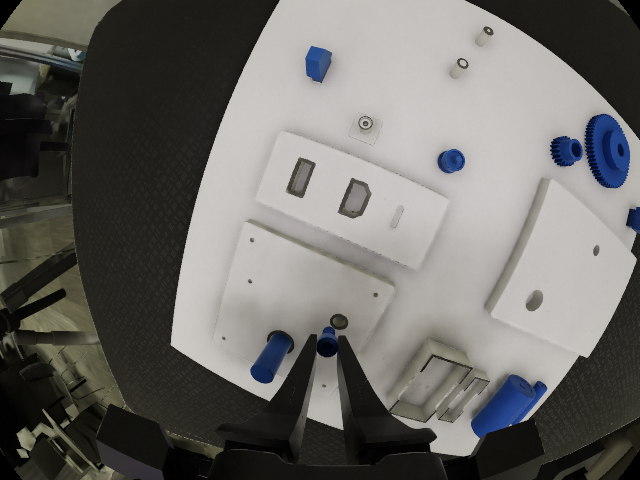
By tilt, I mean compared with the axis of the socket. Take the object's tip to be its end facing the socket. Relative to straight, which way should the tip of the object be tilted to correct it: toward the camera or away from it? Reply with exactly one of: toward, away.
toward
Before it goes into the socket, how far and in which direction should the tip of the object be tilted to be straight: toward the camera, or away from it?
13° toward the camera
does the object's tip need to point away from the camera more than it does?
no
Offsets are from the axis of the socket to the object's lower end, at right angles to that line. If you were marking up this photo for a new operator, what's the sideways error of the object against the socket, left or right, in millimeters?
Left, 4.9 mm
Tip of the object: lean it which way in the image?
Right
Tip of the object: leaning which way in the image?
Left
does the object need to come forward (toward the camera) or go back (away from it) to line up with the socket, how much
forward, 4.3 mm
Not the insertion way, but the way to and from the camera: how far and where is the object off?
4.3 mm too far from the camera
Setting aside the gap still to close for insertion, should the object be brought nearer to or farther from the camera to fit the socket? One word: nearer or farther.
nearer
